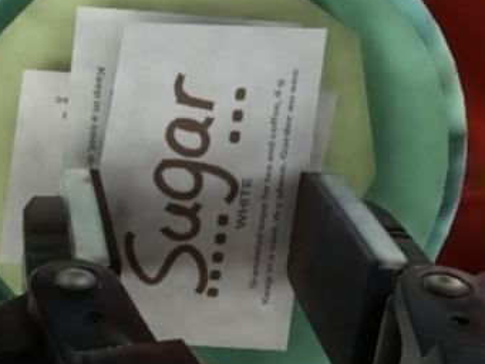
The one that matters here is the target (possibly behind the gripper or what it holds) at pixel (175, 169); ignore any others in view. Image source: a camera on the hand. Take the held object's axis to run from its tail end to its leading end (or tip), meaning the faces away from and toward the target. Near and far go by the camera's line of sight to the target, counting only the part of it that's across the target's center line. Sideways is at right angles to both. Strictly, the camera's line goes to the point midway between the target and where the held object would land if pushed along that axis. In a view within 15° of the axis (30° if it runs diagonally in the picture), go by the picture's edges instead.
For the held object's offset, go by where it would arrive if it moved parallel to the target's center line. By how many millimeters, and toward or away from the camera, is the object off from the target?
1.6 mm away from the camera.
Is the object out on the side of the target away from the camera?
Yes
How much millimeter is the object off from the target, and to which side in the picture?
2.0 mm to the right
